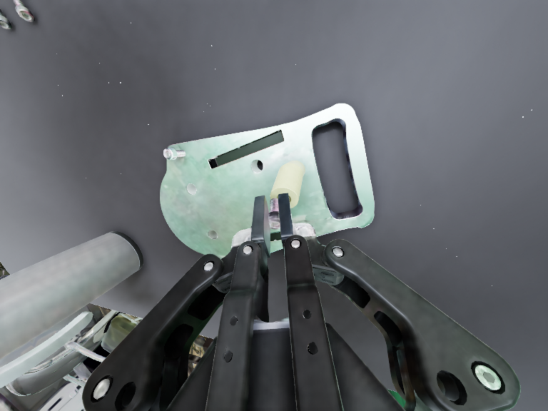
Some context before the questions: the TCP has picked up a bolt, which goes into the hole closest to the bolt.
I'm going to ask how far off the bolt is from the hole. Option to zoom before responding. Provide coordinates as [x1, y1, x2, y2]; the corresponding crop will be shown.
[220, 150, 320, 250]
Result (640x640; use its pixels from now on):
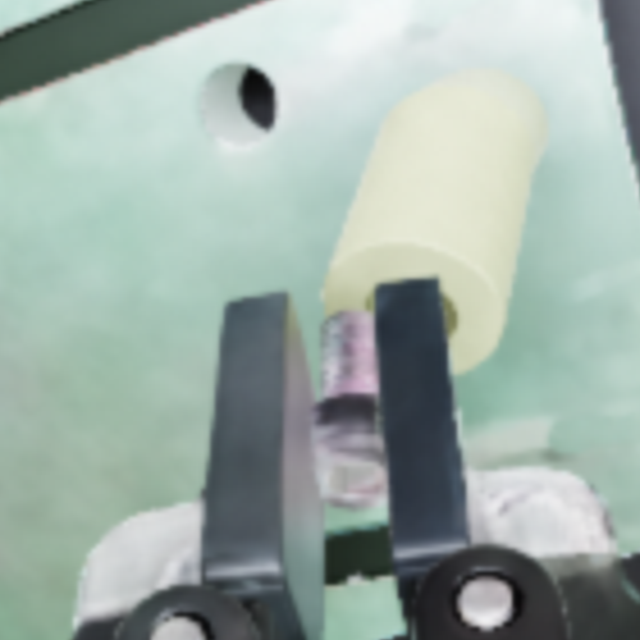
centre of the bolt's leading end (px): (352, 332)
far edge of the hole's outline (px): (400, 345)
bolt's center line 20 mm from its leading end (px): (356, 454)
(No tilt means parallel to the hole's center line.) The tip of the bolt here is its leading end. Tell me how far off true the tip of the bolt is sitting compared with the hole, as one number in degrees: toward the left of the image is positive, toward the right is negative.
14°
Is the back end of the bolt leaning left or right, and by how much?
Right, 14°
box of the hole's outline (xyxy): [364, 278, 458, 348]
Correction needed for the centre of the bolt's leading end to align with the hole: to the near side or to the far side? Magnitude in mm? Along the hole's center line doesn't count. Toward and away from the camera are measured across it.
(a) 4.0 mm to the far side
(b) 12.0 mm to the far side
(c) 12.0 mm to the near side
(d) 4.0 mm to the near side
d
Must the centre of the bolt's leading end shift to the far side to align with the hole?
no
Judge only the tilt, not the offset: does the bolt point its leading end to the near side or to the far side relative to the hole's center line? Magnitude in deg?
far side, 4°
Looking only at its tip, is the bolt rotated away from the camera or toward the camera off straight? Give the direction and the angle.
Away from the camera, 4°
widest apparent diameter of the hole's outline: 95 px
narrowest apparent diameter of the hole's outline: 68 px
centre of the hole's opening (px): (411, 314)
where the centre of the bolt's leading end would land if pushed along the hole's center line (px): (355, 321)
